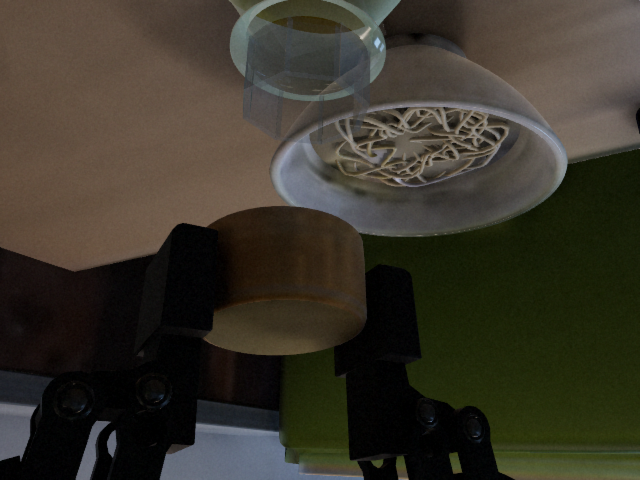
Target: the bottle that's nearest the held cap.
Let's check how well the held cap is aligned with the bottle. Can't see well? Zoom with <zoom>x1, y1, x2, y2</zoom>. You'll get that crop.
<zoom>60, 0, 440, 380</zoom>
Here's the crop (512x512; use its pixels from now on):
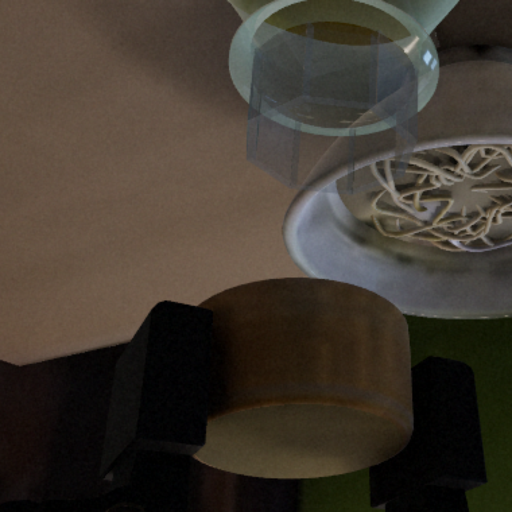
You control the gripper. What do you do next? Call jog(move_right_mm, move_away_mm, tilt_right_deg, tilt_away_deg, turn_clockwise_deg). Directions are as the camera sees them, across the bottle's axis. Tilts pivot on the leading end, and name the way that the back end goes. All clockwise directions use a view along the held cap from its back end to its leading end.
jog(2.9, -5.1, -5, 8, 0)
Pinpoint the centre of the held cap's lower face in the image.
(295, 335)
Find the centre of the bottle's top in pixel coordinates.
(329, 150)
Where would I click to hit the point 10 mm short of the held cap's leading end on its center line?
(296, 401)
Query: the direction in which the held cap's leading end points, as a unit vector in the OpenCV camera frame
[-0.05, -0.88, 0.48]
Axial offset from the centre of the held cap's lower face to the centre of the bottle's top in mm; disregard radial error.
27.4 mm
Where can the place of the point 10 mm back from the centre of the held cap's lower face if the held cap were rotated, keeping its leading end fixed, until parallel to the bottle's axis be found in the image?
(290, 404)
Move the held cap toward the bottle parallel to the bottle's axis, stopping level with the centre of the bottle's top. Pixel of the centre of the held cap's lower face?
(308, 167)
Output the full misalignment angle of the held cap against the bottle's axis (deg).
9°
